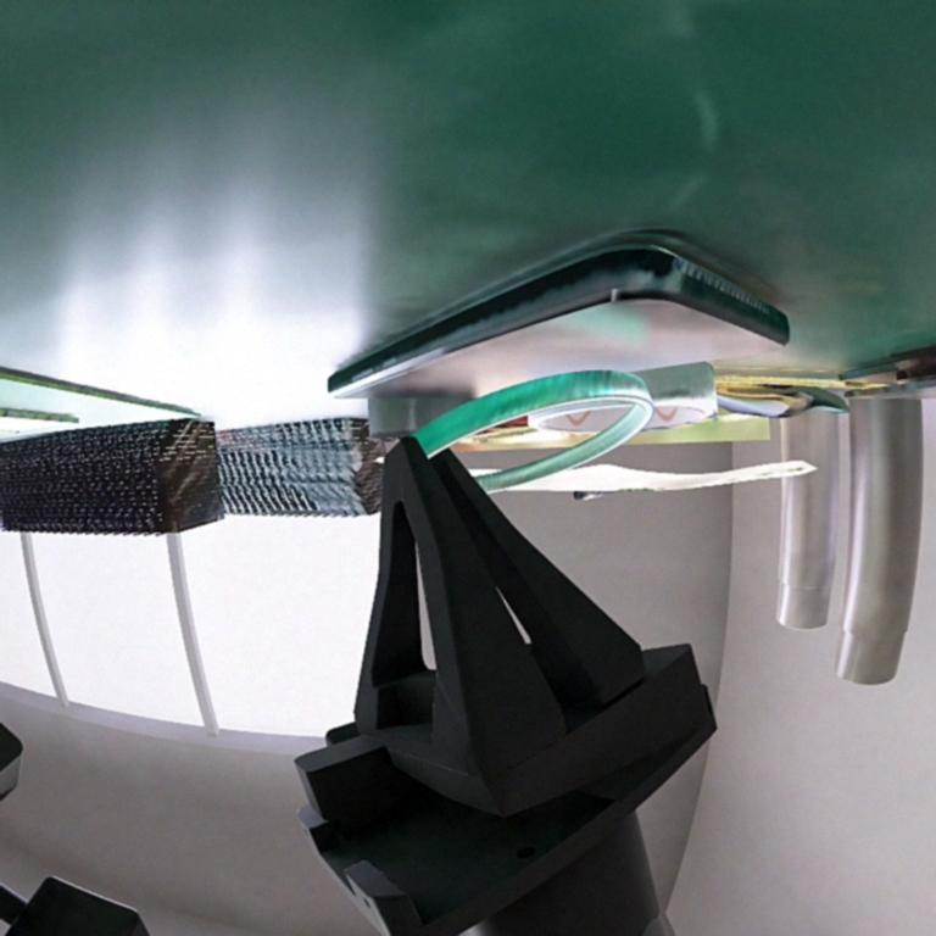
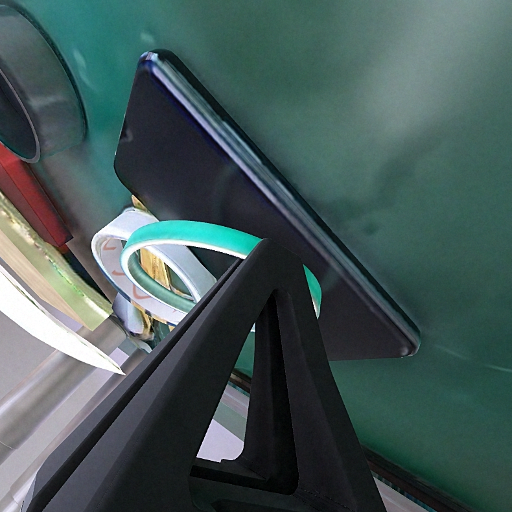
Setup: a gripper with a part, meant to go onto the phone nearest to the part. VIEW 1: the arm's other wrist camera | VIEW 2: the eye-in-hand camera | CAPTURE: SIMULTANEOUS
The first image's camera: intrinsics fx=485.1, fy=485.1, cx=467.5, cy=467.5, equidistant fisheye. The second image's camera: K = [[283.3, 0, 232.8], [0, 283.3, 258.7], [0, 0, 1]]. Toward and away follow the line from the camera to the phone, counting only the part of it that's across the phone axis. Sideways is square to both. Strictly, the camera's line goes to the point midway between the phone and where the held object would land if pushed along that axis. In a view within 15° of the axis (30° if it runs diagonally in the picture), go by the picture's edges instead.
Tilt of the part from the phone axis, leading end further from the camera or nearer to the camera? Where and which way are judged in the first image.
further
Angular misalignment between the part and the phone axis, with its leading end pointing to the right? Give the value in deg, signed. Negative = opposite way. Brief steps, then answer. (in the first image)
Leading end at (521, 436)
10 mm back along its center line: (531, 465)
If it were straight, that would be at (523, 468)
The difference has a component of 8.0 px to the right
At about 3.23 px/mm, that's 8.0 / 3.23 = 2.5 mm
Its rear end leans asin(2.5 / 10) = 14° that way, so its leading end points to the left
Final answer: -14
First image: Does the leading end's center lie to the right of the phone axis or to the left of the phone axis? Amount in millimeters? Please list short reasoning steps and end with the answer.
Leading end at (521, 436), phone at (513, 372)
Gap along the axis ≈ 20.1 mm
Pushed straight on, it lands at (518, 372)
Its miss has a component of 4.7 px to the right
Scale that way ≈ 3.18 px/mm
Offset = 4.7 / 3.18 = 1.5 mm
Final answer: 1.5 mm right
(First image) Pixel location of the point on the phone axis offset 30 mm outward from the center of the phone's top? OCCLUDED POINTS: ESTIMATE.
(518, 467)
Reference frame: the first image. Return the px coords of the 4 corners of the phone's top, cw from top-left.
(324, 399), (645, 288), (798, 349), (473, 399)
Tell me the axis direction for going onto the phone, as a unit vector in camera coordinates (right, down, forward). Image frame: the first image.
[-0.05, -1.00, -0.05]
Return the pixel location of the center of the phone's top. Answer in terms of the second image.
(243, 251)
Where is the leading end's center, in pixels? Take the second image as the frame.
(221, 282)
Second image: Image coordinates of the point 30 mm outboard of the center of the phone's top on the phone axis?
(205, 295)
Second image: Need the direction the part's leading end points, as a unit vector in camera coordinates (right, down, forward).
[0.25, -0.84, 0.48]
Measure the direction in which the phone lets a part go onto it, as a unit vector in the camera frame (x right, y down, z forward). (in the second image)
[0.54, -0.62, 0.58]
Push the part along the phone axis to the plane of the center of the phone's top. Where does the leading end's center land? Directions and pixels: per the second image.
(245, 253)
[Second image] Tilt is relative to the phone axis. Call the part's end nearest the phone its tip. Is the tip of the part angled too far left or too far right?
Too far left
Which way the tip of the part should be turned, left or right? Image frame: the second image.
It should be turned to the right.
